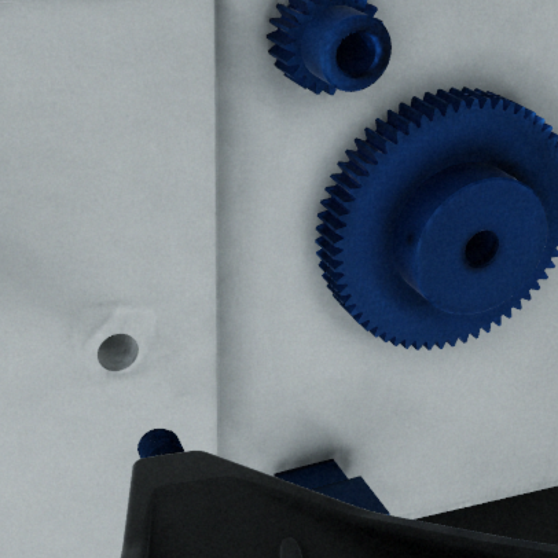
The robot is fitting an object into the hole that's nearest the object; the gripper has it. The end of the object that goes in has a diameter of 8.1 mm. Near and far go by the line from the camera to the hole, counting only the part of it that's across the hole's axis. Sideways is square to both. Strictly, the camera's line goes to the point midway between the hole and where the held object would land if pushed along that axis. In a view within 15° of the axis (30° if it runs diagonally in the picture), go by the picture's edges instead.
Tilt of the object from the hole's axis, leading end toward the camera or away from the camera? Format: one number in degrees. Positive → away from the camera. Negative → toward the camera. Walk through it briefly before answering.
If it were straight, the object would be seen about 38° from end-on
It's seen about 30° from end-on
Its back end leans 38 - 30 = 8° toward the camera, so its leading end points away from the camera
Answer: 8
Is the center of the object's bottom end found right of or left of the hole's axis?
Left
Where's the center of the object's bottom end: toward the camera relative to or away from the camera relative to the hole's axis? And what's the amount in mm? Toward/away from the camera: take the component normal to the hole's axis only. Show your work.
Leading end at [158, 446], hole at [118, 352]
Gap along the axis ≈ 31.2 mm
Pushed straight in, it lands at [117, 365]
Its miss has a component of 10.6 px away from the camera
Scale that way ≈ 3.92 px/mm
Offset = 10.6 / 3.92 = 2.7 mm
Answer: Away, 2.7 mm
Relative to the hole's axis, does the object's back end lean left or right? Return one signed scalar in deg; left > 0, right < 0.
2
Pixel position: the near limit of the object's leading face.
[150, 429]
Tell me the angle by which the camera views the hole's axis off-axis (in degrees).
33 degrees
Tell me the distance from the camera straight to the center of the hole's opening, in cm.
22.6 cm
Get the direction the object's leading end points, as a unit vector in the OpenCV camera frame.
[-0.20, -0.29, 0.94]
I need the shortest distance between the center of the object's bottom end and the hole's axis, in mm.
3.0 mm
